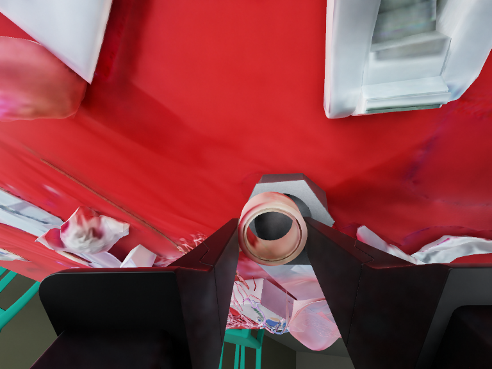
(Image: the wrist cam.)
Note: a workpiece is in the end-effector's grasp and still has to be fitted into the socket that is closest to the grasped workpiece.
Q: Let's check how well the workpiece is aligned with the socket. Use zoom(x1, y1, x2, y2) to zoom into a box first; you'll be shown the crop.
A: zoom(200, 130, 350, 280)
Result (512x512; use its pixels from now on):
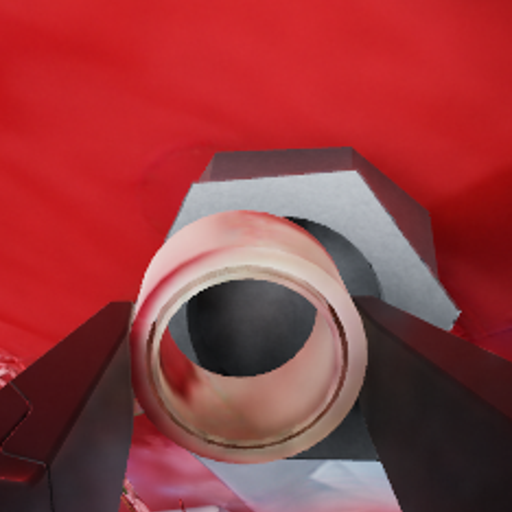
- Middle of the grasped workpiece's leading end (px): [240, 307]
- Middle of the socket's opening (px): [283, 316]
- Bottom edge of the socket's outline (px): [283, 417]
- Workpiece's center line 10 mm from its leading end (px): [243, 335]
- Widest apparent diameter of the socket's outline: 207 px
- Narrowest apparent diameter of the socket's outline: 196 px
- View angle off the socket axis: 11°
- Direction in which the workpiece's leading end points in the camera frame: [0.07, -0.27, 0.96]
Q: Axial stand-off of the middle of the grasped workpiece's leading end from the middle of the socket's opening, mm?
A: Can't tell exactly from nearly end-on: roughly 1 to 15 mm. A side view would settle it.
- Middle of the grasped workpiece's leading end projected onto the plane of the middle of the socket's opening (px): [245, 300]
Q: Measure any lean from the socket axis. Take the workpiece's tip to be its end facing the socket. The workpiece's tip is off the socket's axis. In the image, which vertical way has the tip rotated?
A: Up
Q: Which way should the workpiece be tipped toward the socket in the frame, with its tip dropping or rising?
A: dropping
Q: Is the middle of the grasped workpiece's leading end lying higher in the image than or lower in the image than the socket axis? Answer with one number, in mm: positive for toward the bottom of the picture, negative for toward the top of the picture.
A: -3
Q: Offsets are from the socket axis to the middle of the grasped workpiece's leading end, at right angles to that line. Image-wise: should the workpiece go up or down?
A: Down
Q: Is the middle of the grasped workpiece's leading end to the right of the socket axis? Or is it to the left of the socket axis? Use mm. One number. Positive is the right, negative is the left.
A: -7
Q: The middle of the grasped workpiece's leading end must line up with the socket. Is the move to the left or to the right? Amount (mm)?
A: 7 mm right
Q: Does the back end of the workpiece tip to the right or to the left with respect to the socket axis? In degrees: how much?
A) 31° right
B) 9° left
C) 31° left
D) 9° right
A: D
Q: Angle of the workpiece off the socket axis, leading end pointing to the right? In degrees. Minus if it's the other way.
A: -9
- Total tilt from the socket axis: 19°
